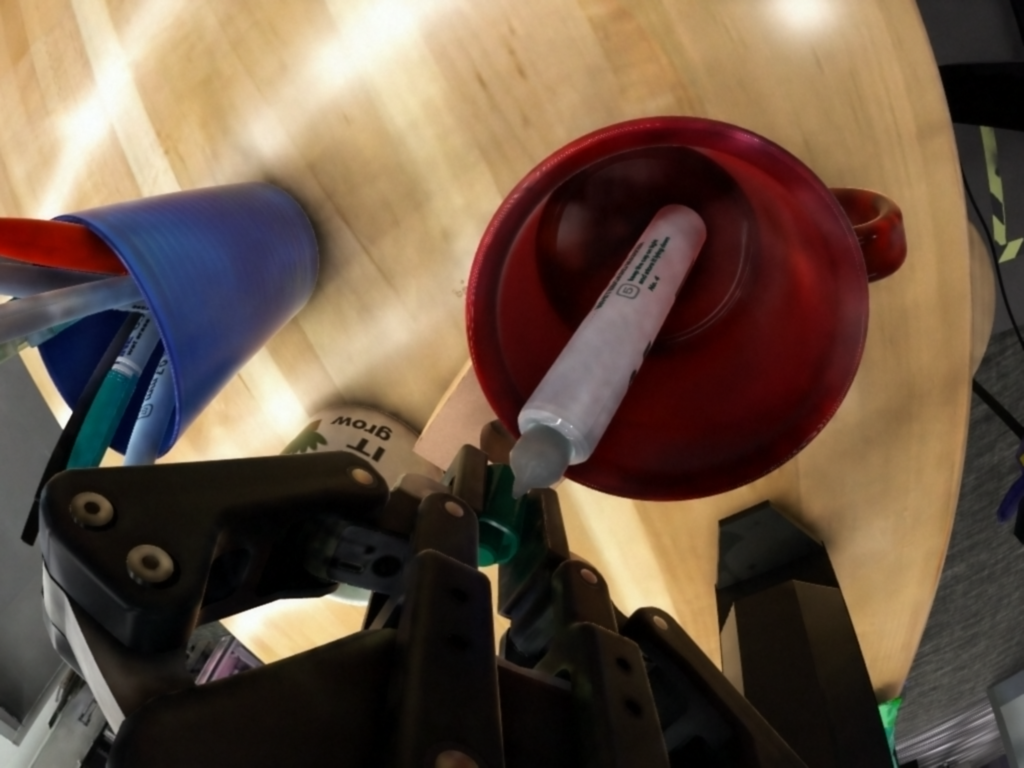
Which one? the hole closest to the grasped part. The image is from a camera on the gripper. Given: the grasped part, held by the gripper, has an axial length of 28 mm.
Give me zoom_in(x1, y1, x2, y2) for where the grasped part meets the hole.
zoom_in(390, 360, 650, 620)
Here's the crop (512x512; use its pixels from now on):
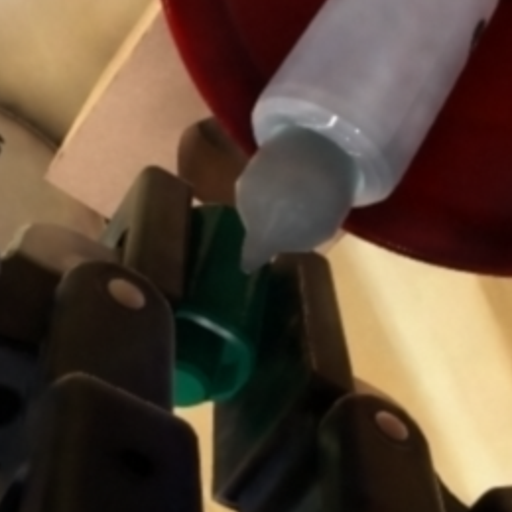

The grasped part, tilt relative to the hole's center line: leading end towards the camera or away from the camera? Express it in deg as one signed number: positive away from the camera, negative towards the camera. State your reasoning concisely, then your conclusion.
Leading end at (219, 244)
20 mm back along its center line: (188, 344)
If it were straight, that would be at (190, 343)
The difference has a component of 1.9 px away from the camera
At about 5.13 px/mm, that's 1.9 / 5.13 = 0.4 mm
Its rear end leans asin(0.4 / 20) = 1° that way, so its leading end points towards the camera
Answer: -1

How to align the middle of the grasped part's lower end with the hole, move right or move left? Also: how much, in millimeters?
left, 0.3 mm

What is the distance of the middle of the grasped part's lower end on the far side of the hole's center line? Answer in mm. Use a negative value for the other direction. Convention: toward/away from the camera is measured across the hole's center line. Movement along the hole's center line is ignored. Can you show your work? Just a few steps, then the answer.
Leading end at (219, 244), hole at (240, 167)
Gap along the axis ≈ 29.0 mm
Pushed straight in, it lands at (251, 132)
Its miss has a component of 36.7 px towards the camera
Scale that way ≈ 4.74 px/mm
Offset = 36.7 / 4.74 = 7.7 mm
Answer: -7.7
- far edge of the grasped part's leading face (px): (208, 281)
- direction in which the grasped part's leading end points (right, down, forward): [0.18, -0.49, 0.85]
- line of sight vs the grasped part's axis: 43°
